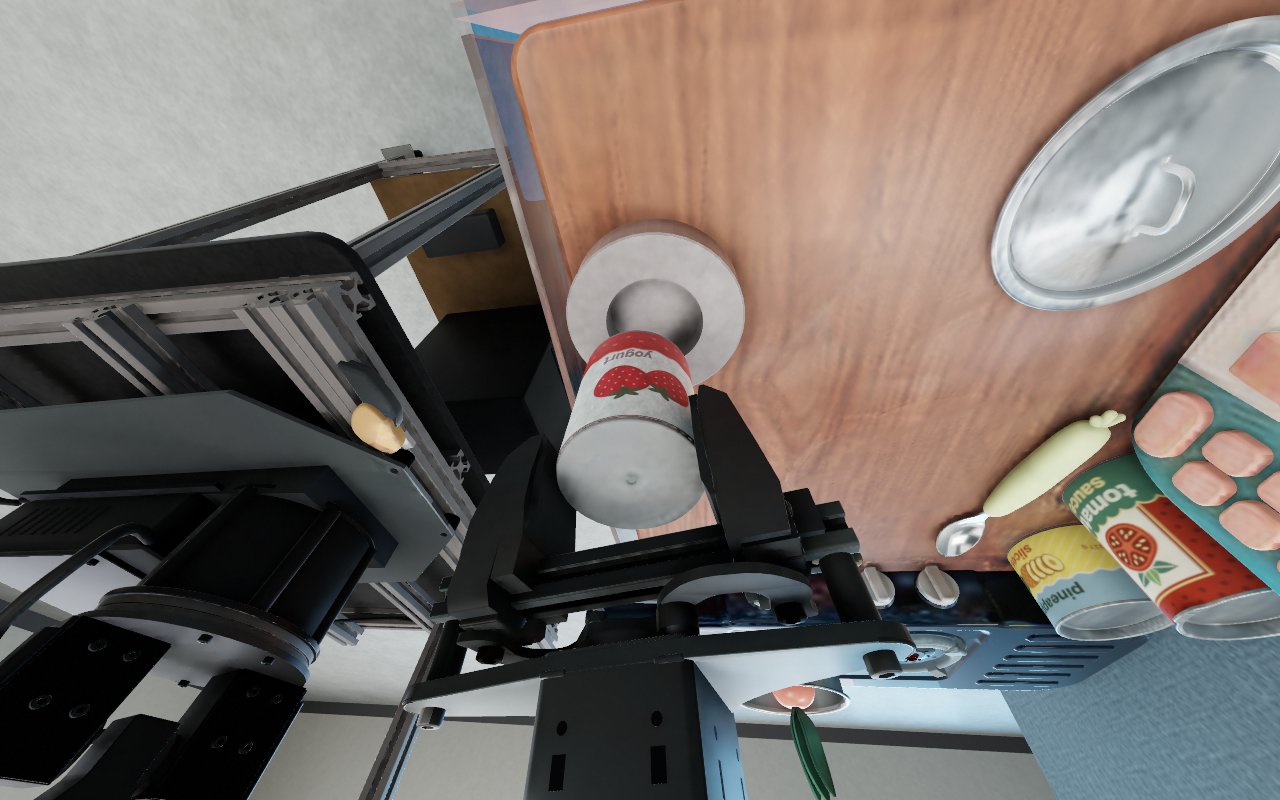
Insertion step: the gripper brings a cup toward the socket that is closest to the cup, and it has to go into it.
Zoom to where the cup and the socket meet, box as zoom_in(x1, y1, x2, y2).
zoom_in(430, 180, 790, 540)
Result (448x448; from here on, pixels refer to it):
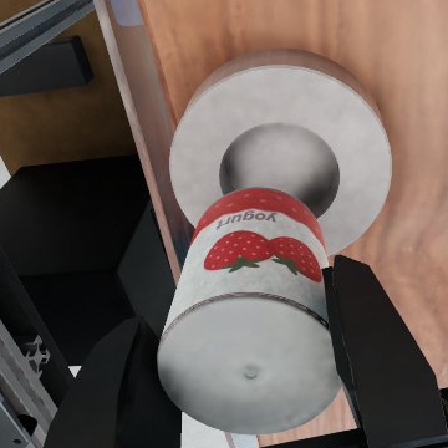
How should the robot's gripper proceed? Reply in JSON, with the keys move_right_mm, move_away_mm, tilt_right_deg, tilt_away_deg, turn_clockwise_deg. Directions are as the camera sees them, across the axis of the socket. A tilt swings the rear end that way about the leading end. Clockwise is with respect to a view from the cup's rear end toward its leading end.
{"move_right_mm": 4.8, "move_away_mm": -8.2, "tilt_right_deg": -2, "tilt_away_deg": 7, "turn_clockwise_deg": 0}
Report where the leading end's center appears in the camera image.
(258, 246)
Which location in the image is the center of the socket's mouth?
(279, 180)
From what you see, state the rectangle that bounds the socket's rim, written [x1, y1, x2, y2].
[219, 122, 339, 229]
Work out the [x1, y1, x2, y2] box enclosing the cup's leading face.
[195, 186, 323, 298]
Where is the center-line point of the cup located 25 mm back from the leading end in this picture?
(256, 288)
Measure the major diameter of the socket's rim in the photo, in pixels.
121
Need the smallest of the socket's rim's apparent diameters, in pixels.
107
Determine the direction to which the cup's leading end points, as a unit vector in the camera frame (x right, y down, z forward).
[0.03, -0.55, 0.84]
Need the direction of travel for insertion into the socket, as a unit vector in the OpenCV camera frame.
[0.07, -0.64, 0.76]
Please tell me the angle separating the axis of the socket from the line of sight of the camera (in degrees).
29
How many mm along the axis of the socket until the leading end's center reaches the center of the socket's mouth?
31 mm
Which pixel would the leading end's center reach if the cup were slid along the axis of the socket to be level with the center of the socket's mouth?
(264, 197)
